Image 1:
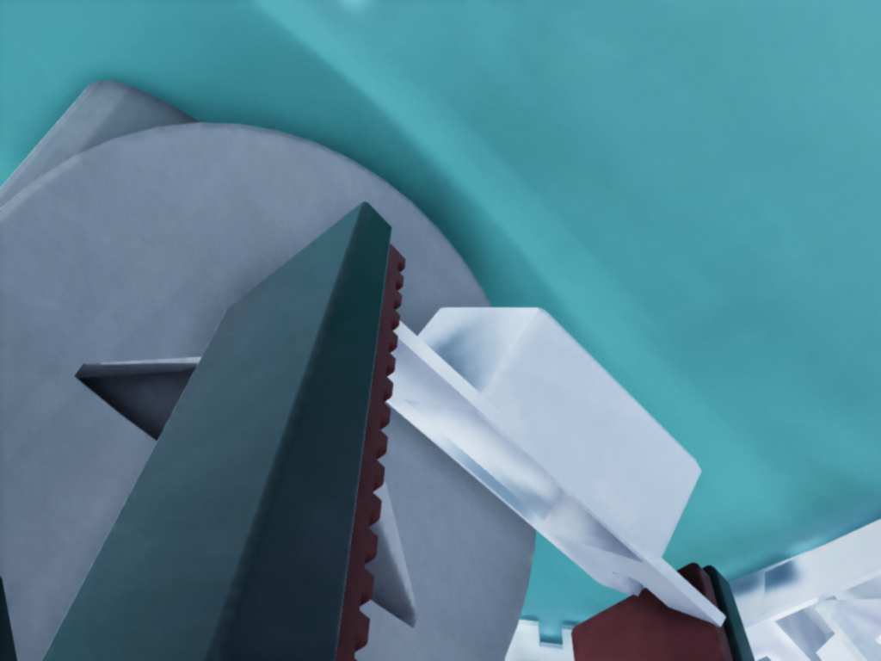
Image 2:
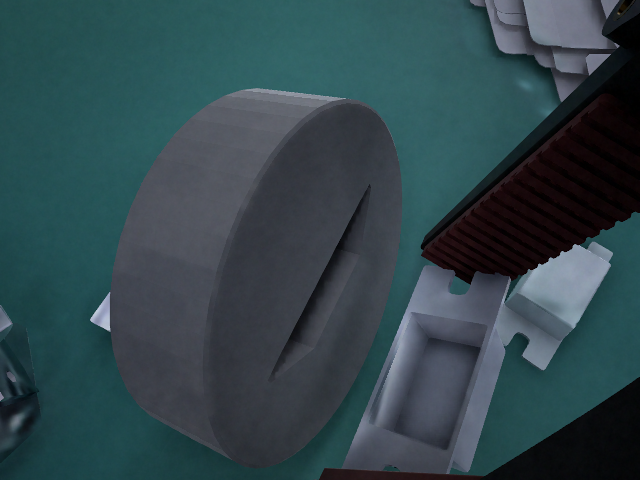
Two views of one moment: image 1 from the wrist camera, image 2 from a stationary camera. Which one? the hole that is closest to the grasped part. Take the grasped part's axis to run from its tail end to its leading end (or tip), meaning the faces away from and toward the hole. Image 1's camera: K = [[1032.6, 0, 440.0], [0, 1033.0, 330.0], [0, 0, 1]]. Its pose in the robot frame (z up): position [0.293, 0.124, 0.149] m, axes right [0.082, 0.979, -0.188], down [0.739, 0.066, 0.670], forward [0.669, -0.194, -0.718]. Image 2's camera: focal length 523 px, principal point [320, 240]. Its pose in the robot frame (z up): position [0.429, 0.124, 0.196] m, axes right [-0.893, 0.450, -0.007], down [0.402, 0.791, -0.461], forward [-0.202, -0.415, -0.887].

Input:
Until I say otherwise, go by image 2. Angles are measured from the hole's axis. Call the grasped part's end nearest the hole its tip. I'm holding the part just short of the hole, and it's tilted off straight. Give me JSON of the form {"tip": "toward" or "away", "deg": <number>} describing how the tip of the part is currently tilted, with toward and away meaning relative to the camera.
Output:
{"tip": "away", "deg": 11}
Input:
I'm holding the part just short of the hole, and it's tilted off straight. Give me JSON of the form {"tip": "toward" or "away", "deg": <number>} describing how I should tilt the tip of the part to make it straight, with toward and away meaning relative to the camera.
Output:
{"tip": "toward", "deg": 11}
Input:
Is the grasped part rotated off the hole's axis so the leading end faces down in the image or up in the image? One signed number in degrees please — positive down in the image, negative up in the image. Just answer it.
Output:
5
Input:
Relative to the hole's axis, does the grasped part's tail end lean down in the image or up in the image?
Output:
up
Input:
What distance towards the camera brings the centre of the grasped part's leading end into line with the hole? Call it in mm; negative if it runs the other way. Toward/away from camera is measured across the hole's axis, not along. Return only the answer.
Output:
9.1
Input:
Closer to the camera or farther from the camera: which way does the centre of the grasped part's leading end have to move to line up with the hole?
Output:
closer
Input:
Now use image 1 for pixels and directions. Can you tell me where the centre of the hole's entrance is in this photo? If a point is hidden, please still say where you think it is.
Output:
[285, 467]
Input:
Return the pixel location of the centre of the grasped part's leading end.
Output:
[484, 423]
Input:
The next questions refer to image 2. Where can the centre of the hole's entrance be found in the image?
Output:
[330, 286]
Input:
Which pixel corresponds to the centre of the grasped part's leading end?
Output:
[393, 373]
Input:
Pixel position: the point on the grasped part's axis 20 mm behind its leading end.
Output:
[465, 394]
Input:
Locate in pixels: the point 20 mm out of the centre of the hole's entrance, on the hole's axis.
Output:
[398, 307]
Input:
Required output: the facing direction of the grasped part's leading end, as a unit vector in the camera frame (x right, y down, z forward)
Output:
[-0.79, -0.09, 0.61]
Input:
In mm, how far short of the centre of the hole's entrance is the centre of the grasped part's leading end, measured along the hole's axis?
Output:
21.5 mm
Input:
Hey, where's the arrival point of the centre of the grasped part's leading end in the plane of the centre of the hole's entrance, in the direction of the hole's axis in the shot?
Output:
[324, 347]
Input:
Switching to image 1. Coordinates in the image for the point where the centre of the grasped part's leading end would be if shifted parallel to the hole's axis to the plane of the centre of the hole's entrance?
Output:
[390, 439]
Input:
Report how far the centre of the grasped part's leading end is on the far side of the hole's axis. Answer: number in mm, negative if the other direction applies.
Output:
18.9
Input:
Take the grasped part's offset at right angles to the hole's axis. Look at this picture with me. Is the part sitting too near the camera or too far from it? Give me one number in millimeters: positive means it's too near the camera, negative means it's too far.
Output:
-18.9 mm
